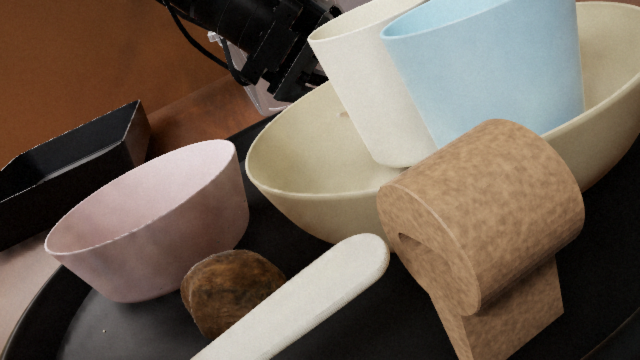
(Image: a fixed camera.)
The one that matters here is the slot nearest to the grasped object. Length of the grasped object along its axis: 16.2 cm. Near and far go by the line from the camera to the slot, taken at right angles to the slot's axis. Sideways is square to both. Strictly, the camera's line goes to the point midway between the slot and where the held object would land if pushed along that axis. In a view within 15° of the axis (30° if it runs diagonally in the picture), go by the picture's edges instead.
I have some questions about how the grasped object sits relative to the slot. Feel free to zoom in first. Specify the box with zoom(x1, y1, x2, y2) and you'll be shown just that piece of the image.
zoom(130, 20, 470, 360)
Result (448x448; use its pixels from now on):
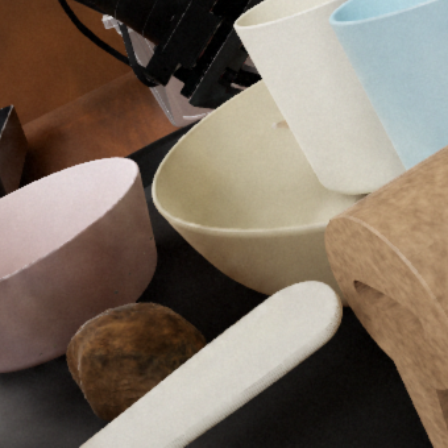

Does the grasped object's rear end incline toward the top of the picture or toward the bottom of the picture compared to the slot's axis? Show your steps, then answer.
Leading end at [331, 288]
30 mm back along its center line: [220, 378]
If it were straight, that would be at [212, 366]
The difference has a component of 13.5 px toward the bottom of the picture
At about 5.02 px/mm, that's 13.5 / 5.02 = 2.7 mm
Its rear end leans asin(2.7 / 30) = 5° that way, so its leading end points toward the top of the picture
So: down

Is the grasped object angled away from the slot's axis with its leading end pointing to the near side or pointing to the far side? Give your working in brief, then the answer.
If it were straight, the grasped object would be seen about 72° from end-on
It's seen about 75° from end-on
Its rear end leans 75 - 72 = 3° to the far side, so its leading end points to the near side
So: near side

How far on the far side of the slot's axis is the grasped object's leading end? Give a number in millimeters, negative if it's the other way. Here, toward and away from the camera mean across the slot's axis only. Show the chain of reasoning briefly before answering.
Leading end at [331, 288], slot at [385, 303]
Gap along the axis ≈ 6.5 mm
Pushed straight in, it lands at [355, 272]
Its miss has a component of 7.0 px to the far side
Scale that way ≈ 1.66 px/mm
Offset = 7.0 / 1.66 = 4.2 mm
So: 4.2

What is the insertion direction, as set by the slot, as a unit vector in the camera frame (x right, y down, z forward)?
[0.83, -0.50, 0.27]

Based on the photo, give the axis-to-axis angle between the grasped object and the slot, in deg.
6°
